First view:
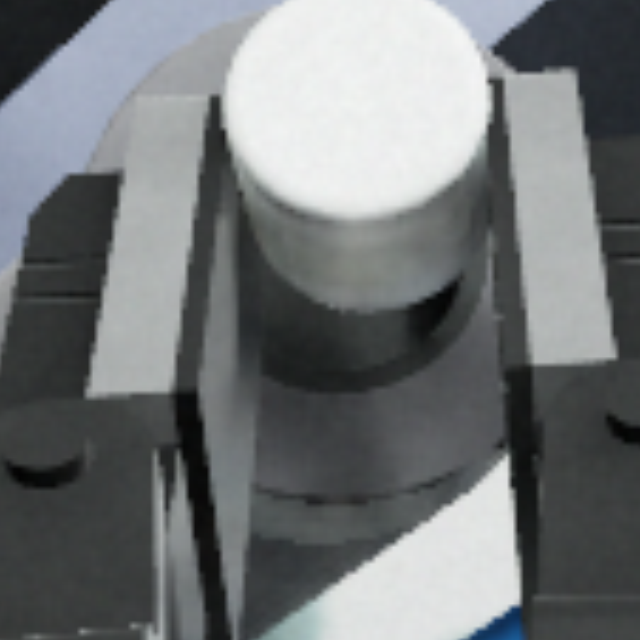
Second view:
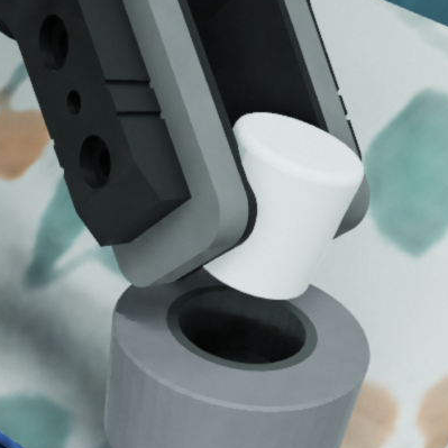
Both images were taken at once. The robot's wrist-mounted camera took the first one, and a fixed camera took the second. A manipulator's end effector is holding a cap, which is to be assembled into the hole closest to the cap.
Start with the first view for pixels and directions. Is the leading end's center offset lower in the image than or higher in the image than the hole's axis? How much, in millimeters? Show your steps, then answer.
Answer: Leading end at (371, 198), hole at (337, 243)
Gap along the axis ≈ 11.4 mm
Pushed straight in, it lands at (359, 236)
Its miss has a component of 7.3 px toward the top of the picture
Scale that way ≈ 12.68 px/mm
Offset = 7.3 / 12.68 = 0.6 mm
Final answer: higher, 0.6 mm
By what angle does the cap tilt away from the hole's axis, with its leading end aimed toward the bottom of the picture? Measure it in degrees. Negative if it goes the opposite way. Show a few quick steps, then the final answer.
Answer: Leading end at (371, 198)
10 mm back along its center line: (363, 143)
If it were straight, that would be at (383, 161)
The difference has a component of 17.8 px toward the top of the picture
At about 13.77 px/mm, that's 17.8 / 13.77 = 1.3 mm
Its rear end leans asin(1.3 / 10) = 7° that way, so its leading end points toward the bottom of the picture
Final answer: 7
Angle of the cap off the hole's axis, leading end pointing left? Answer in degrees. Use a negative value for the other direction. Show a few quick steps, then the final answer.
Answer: Leading end at (371, 198)
10 mm back along its center line: (363, 143)
If it were straight, that would be at (383, 161)
The difference has a component of 20.7 px left
At about 14.43 px/mm, that's 20.7 / 14.43 = 1.4 mm
Its rear end leans asin(1.4 / 10) = 8° that way, so its leading end points right
Final answer: -8
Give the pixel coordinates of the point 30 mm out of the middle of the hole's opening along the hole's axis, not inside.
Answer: (368, 133)
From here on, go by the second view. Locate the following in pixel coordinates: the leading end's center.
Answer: (249, 263)
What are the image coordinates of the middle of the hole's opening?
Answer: (242, 325)
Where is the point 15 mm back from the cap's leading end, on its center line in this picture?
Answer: (292, 166)
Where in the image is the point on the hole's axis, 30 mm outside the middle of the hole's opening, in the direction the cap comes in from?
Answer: (282, 130)
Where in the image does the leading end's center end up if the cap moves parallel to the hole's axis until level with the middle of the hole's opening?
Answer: (235, 329)
